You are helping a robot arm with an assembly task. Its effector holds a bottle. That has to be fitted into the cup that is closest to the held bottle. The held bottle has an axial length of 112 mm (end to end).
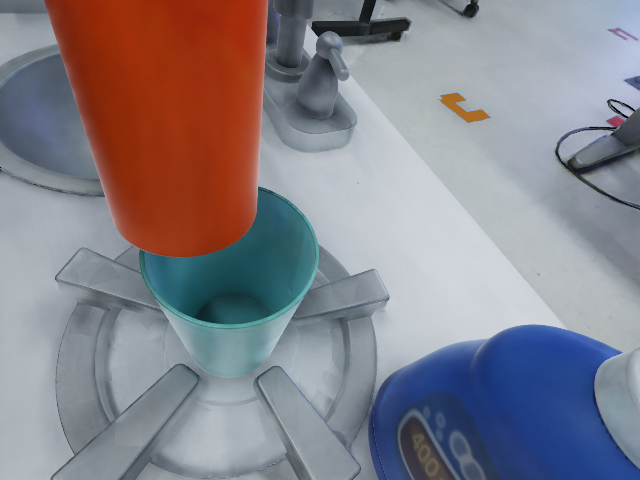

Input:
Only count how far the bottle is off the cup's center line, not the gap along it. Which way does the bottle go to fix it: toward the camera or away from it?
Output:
Toward the camera, 6.2 mm.
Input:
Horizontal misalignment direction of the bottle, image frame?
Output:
left
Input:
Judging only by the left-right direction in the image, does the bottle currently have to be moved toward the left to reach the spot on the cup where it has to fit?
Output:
No
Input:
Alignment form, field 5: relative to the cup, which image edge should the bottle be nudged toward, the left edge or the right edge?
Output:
Right edge
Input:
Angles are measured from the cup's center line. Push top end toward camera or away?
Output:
toward
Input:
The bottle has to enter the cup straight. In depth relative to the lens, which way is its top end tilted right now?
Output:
Away from the lens
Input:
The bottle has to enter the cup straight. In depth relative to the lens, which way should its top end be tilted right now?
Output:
Toward the lens
